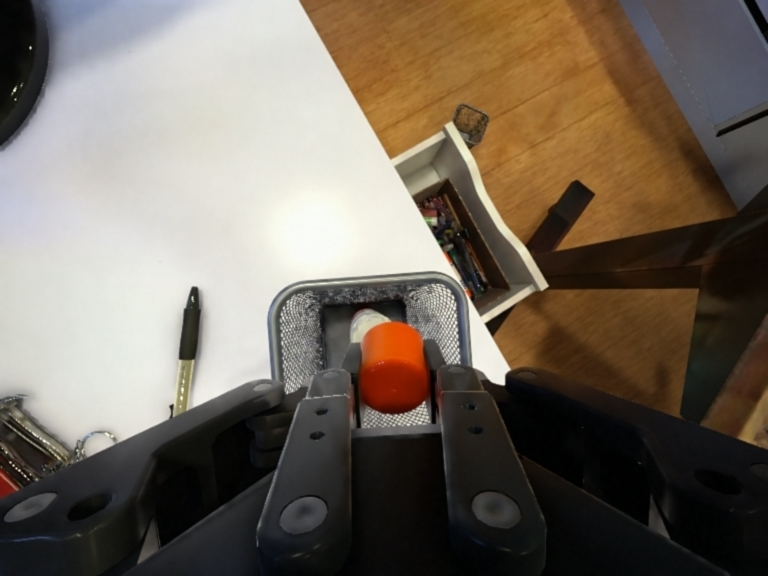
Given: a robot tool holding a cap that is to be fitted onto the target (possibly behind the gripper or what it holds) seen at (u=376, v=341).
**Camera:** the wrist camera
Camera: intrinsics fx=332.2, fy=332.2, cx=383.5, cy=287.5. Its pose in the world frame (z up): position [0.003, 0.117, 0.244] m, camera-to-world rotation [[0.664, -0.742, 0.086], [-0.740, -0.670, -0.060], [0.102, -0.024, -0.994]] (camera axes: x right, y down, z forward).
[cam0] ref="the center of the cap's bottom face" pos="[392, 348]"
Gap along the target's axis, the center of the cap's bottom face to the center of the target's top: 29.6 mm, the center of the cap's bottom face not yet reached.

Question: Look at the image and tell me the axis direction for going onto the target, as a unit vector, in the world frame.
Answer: [0.00, 0.00, -1.00]
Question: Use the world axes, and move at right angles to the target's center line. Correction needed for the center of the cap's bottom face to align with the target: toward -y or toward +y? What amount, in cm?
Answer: +y, 0.3 cm
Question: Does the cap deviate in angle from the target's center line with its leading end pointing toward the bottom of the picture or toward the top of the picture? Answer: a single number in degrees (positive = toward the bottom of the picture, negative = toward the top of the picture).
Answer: -28
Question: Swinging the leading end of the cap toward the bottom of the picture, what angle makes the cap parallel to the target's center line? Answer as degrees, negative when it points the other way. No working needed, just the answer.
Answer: +28
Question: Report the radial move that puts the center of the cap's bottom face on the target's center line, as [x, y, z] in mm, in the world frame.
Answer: [-3.6, 2.8, 0.0]
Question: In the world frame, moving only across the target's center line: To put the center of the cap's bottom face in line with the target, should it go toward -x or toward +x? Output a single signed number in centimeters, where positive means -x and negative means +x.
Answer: +0.4
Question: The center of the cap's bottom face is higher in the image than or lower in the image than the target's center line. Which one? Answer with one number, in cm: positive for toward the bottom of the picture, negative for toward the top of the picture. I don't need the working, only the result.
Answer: -0.1
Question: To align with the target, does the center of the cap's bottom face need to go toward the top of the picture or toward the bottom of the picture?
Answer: Down
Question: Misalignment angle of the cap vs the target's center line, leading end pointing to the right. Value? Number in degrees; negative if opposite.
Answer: +5
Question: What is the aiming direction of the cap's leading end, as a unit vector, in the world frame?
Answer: [0.40, 0.25, -0.88]
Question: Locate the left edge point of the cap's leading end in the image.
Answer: [360, 347]
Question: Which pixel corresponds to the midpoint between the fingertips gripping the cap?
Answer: [392, 361]
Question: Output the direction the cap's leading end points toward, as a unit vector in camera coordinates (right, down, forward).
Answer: [0.00, -0.44, 0.90]
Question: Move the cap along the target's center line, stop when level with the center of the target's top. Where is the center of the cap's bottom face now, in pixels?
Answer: [384, 339]
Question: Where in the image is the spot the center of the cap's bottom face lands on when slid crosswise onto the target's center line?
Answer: [381, 350]
